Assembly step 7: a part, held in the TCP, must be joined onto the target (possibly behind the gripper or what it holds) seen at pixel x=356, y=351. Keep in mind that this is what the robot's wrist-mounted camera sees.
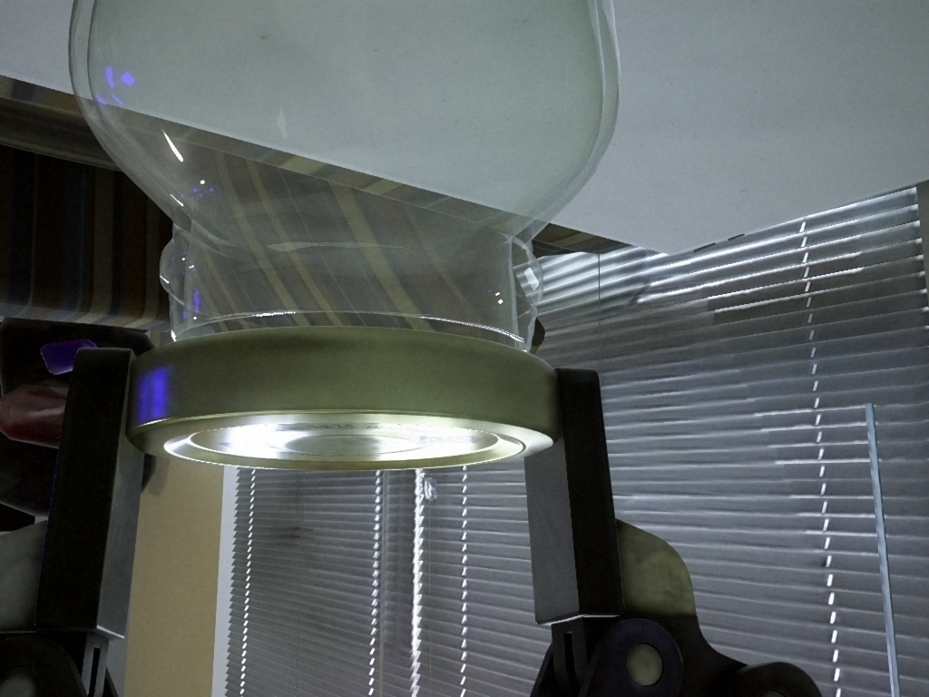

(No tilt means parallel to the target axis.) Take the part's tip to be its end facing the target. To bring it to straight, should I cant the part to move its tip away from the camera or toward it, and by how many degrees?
Tip toward the camera, 4°
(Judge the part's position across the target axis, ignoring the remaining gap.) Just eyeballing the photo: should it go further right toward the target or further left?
It should go further right.
